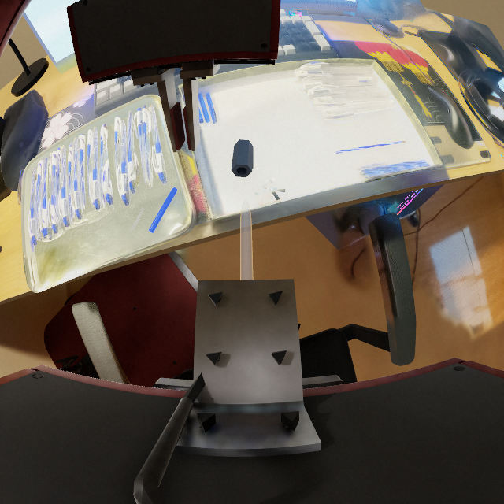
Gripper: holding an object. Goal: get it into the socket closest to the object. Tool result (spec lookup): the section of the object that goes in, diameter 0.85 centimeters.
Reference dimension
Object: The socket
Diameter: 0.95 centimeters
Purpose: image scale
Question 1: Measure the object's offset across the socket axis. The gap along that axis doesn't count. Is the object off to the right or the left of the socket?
It's off to the right.

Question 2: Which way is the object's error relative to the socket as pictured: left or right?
Right

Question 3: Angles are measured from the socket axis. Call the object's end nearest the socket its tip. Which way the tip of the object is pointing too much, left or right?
It points too much to the left.

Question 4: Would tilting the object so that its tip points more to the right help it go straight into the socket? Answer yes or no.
yes
